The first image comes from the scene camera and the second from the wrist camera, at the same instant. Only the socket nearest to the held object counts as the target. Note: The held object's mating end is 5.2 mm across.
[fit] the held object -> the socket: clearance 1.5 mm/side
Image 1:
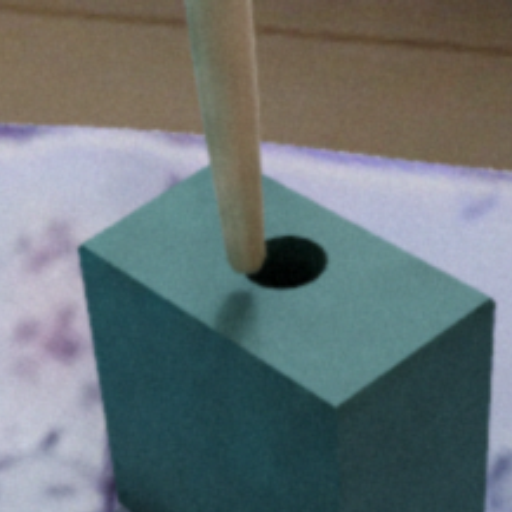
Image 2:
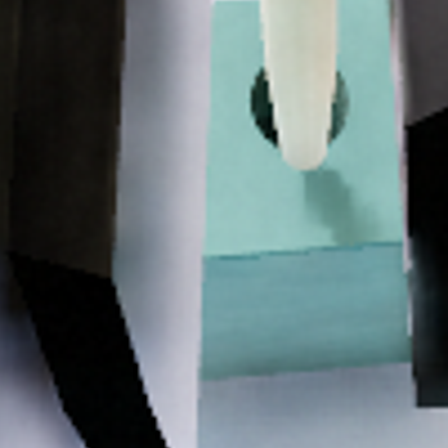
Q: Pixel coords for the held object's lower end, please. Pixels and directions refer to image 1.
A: (247, 266)

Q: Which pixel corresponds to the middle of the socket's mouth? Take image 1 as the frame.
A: (284, 262)

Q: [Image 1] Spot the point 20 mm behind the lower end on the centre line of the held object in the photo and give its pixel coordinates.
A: (226, 79)

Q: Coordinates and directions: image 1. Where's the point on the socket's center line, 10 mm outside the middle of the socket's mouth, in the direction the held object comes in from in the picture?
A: (279, 179)

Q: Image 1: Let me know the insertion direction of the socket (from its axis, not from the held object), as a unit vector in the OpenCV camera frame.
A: [0.18, 0.70, 0.69]

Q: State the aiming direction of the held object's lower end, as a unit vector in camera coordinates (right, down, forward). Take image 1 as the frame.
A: [0.20, 0.77, 0.60]

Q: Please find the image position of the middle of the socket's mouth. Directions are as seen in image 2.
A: (299, 101)

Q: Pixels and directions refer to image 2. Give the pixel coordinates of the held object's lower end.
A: (304, 151)

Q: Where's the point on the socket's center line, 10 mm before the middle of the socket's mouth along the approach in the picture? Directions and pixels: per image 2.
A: (311, 61)

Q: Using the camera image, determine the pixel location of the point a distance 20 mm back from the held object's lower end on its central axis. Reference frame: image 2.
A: (301, 59)

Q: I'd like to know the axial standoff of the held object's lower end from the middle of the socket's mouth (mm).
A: 2.1 mm

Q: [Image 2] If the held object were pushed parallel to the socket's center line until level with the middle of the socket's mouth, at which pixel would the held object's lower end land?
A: (301, 159)

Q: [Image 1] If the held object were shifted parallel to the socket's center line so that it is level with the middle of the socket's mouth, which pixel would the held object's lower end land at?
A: (248, 283)

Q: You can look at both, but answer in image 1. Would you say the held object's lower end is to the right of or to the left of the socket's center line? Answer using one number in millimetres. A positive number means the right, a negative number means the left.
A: -3.6

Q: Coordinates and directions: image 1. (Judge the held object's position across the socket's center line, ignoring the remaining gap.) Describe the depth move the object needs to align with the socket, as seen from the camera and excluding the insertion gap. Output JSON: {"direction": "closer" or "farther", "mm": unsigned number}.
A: {"direction": "farther", "mm": 2.7}

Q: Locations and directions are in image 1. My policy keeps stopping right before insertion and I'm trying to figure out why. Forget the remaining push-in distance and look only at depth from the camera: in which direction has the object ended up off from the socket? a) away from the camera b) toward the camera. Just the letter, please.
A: b

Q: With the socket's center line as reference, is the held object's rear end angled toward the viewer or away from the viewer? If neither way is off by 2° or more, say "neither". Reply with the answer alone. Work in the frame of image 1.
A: away

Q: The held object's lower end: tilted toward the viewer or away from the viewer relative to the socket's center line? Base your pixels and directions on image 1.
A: toward

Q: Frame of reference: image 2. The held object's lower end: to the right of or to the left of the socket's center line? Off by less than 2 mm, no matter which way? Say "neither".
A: neither

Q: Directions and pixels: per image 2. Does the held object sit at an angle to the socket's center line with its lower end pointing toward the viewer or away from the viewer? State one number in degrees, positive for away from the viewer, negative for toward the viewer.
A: -0.3
